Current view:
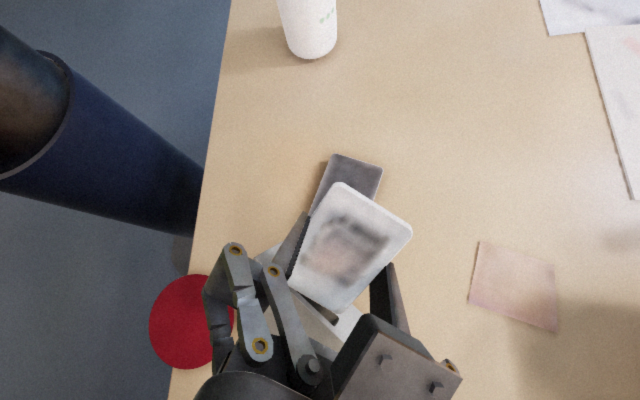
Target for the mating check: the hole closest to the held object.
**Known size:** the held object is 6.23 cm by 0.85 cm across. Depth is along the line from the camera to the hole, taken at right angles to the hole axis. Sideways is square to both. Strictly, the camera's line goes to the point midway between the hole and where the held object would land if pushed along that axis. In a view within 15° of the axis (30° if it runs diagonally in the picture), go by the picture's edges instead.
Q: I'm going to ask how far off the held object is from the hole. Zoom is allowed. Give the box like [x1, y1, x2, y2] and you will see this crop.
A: [200, 120, 450, 370]
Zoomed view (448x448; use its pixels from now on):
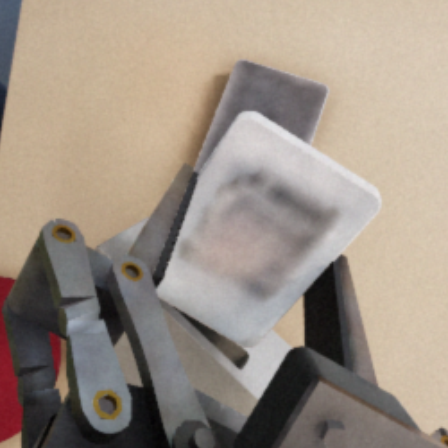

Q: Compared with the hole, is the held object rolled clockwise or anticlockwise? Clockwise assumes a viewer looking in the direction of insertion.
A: anticlockwise

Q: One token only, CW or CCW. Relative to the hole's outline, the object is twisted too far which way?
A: CCW

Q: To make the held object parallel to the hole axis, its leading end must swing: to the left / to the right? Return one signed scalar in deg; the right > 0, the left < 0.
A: 1

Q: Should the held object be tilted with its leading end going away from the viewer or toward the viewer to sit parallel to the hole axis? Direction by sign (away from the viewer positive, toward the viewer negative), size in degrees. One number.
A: 1

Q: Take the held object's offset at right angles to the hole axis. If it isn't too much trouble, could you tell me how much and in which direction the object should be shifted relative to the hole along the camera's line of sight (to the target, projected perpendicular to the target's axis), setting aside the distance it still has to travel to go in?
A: 9.6 mm away from the camera
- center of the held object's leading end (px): (192, 310)
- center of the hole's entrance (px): (192, 312)
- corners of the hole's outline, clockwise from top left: (134, 269), (148, 259), (251, 356), (241, 371)
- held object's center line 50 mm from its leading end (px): (253, 232)
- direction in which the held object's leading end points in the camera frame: [-0.51, 0.76, 0.41]
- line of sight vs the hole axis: 49 degrees
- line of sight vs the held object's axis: 49 degrees
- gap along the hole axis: 0.92 cm
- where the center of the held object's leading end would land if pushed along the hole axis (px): (182, 323)
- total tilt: 1 degree
